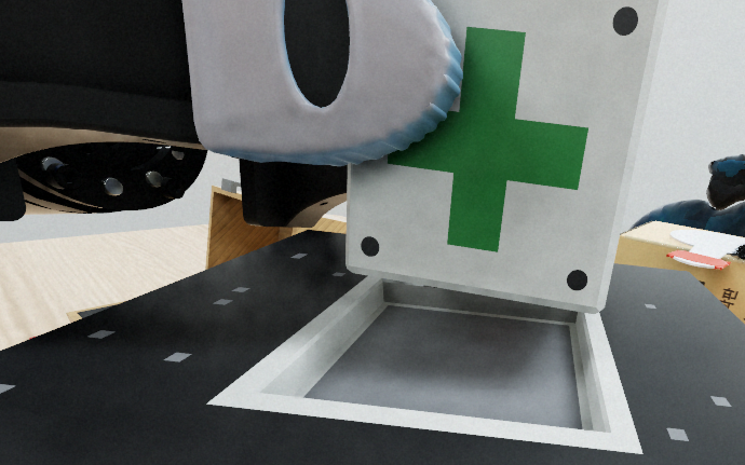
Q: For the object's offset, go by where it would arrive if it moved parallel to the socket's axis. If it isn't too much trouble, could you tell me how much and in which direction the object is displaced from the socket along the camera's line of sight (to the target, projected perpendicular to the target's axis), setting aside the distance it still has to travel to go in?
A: 19.3 mm away from the camera
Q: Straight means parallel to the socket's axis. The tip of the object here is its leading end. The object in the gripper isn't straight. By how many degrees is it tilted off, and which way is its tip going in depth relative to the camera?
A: 11°, tip toward the camera
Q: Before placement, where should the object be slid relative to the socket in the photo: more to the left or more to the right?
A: It should be slid more to the left.
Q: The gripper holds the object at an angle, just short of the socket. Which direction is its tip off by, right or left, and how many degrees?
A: Left, 3 degrees
